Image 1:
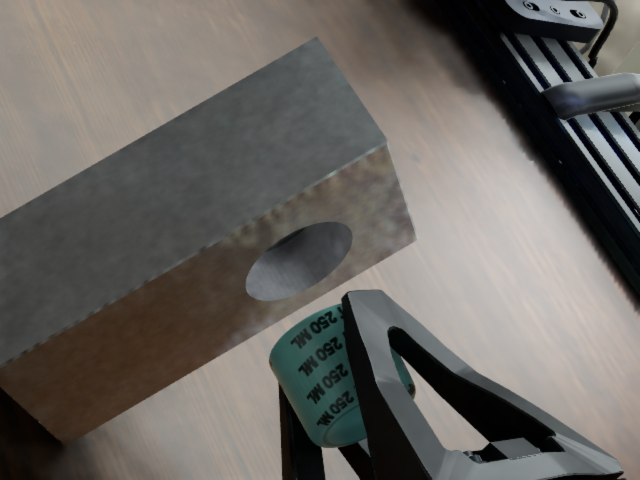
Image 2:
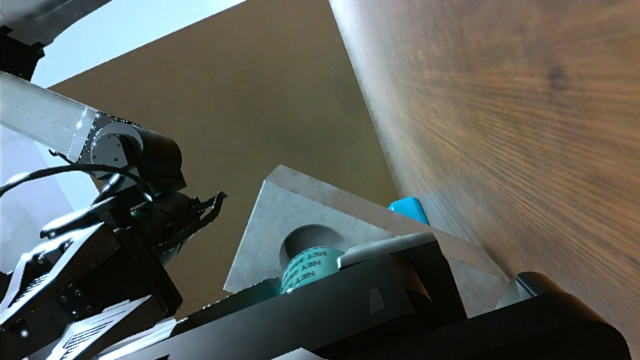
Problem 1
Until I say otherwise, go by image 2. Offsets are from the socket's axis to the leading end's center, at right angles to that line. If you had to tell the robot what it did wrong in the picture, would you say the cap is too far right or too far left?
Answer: I'd say it's too far right.
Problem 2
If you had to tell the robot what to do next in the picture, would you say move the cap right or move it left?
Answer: I'd say move it left.
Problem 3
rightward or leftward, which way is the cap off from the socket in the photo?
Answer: rightward
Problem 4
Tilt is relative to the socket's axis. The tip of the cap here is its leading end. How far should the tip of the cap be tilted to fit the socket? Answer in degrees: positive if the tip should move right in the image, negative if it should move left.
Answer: +3°
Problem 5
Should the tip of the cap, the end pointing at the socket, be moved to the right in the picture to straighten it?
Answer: Yes
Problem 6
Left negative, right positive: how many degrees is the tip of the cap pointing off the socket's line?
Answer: -3°
